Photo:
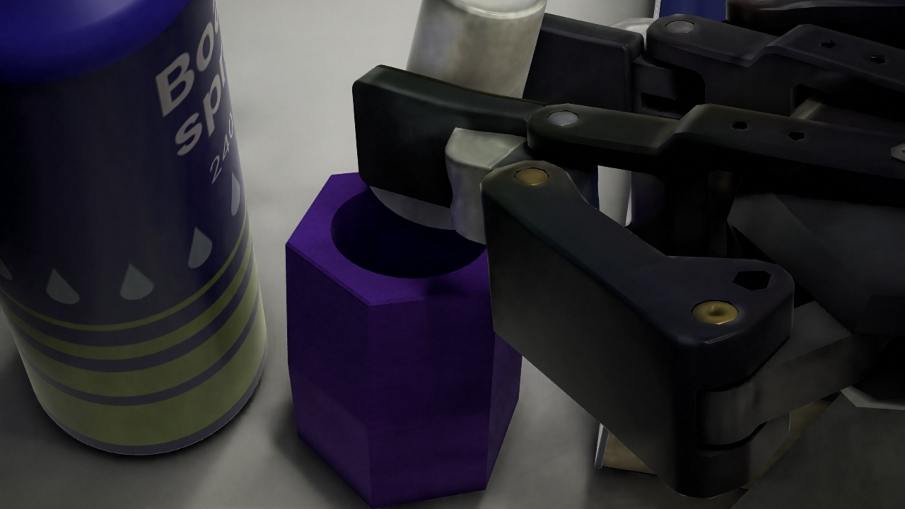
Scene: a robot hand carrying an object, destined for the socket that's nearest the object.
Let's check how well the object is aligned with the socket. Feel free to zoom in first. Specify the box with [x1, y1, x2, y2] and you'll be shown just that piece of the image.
[230, 0, 660, 430]
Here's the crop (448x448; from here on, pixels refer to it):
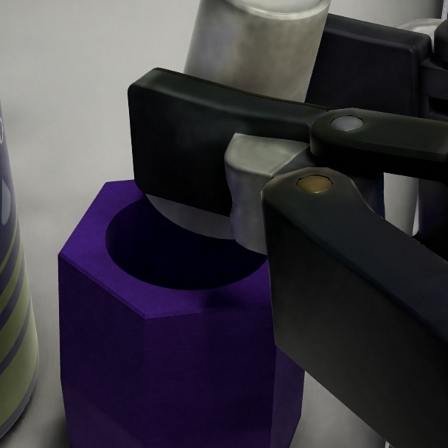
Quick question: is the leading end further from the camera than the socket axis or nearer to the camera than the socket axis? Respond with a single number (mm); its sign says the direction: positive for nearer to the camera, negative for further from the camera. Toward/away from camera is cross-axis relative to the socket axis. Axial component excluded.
-8
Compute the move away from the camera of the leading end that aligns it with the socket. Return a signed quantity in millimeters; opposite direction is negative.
-8
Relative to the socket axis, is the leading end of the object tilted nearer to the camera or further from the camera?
Further
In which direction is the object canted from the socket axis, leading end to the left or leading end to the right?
Left
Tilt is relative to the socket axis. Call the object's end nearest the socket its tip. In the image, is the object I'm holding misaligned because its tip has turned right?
No
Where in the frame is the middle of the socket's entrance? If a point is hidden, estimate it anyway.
(188, 238)
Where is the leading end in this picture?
(218, 186)
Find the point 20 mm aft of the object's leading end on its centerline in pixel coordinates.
(239, 102)
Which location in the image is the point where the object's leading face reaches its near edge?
(215, 240)
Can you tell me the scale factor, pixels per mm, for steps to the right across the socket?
5.5
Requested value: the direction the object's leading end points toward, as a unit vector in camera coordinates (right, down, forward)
[-0.19, 0.72, 0.67]
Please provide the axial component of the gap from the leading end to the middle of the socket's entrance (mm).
6
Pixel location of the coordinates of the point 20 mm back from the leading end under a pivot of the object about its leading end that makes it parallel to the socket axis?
(222, 93)
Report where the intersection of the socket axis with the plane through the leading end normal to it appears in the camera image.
(189, 210)
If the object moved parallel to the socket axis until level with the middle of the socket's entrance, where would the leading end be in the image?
(217, 214)
